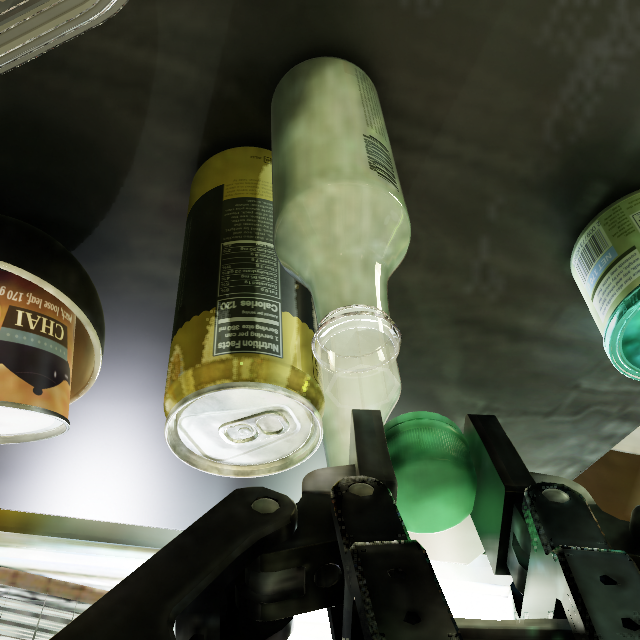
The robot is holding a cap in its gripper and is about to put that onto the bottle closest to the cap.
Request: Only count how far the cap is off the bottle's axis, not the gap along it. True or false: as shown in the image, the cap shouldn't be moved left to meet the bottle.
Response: False

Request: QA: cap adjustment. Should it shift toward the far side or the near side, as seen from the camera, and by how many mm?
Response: Near side, 5.3 mm

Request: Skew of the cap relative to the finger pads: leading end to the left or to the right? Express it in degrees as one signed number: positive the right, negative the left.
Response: 0.4

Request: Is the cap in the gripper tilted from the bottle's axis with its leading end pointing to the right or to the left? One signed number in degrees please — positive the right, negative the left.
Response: 0.3

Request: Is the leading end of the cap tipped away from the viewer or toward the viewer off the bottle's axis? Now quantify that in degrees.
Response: Away, 20.3°

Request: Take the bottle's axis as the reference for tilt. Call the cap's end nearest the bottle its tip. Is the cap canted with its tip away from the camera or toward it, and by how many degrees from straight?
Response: Tip away from the camera, 20.3°
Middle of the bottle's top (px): (362, 388)
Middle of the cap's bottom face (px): (418, 450)
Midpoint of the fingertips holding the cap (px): (419, 446)
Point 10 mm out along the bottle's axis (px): (366, 417)
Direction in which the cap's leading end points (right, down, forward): [0.01, -0.44, 0.90]
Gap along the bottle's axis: 19.0 mm
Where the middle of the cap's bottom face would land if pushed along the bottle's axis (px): (407, 393)
